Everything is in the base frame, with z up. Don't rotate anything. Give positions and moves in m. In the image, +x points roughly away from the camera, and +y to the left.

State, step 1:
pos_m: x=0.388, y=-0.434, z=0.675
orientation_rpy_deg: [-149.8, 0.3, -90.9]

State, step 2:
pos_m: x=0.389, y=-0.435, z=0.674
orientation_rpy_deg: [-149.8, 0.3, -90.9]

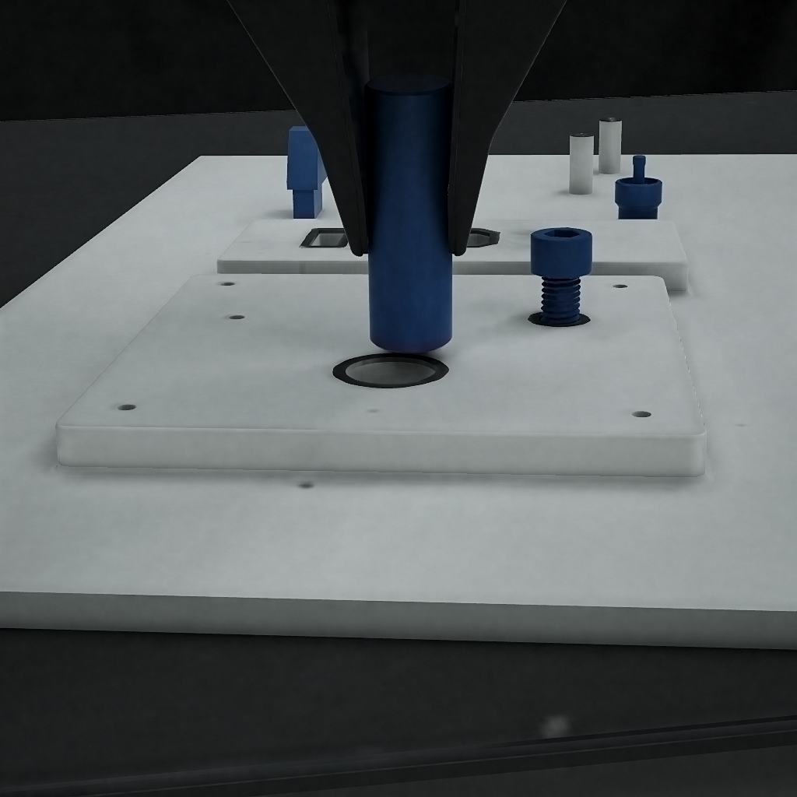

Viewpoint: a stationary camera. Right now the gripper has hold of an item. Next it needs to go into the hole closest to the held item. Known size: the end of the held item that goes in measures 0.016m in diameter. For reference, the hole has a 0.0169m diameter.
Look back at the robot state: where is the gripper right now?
x=0.389, y=-0.435, z=0.674
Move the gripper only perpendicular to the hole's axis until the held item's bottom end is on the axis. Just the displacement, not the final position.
x=-0.009, y=0.004, z=0.000
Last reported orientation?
[-149.8, 0.3, -90.9]
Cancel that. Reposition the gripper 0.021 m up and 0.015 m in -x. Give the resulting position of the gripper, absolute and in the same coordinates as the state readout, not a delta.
x=0.374, y=-0.435, z=0.695
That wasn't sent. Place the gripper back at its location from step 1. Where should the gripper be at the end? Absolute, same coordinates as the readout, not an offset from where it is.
x=0.388, y=-0.434, z=0.675
